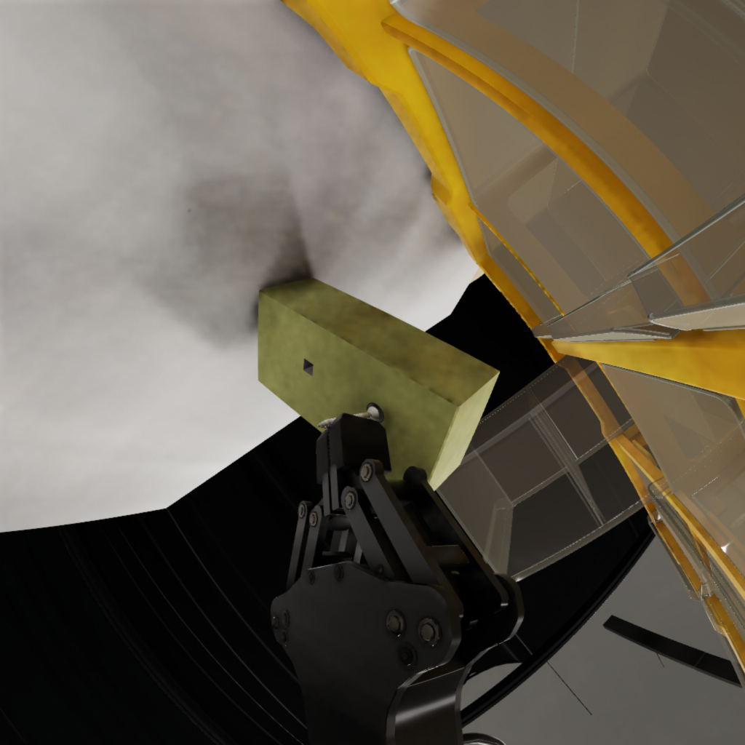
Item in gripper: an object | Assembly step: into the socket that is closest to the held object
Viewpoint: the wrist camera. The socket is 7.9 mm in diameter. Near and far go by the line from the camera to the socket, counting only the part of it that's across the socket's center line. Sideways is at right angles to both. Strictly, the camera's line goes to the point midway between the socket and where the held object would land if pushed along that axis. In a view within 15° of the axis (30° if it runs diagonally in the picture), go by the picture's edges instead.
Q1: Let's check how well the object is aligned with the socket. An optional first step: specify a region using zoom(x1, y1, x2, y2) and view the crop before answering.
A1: zoom(300, 370, 410, 480)
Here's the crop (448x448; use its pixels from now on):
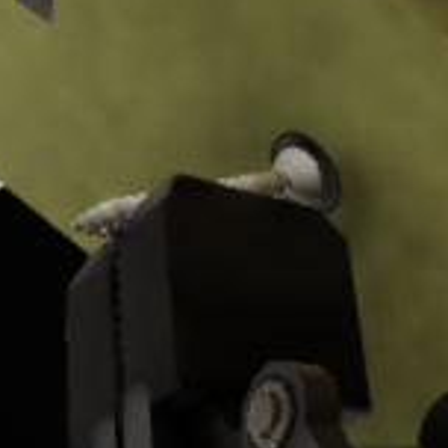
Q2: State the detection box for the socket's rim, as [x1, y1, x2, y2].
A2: [273, 135, 337, 212]
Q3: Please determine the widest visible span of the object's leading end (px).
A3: 73
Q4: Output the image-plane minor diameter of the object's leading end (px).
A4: 49
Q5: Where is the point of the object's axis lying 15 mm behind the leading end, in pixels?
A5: (172, 207)
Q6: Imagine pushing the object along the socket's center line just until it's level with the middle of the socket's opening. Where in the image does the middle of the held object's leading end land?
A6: (321, 169)
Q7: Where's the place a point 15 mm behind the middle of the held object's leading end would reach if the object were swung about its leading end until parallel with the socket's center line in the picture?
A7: (186, 254)
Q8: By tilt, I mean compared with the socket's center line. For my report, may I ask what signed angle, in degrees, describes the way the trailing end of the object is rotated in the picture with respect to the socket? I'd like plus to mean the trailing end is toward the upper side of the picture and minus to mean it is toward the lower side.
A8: +15°
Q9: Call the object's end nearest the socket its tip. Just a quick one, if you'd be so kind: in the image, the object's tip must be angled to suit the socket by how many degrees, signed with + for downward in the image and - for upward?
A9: -15°
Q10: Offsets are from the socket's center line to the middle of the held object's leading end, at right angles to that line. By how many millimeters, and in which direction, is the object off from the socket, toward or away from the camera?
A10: 2 mm toward the camera
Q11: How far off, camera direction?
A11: 2 mm too close to the camera.
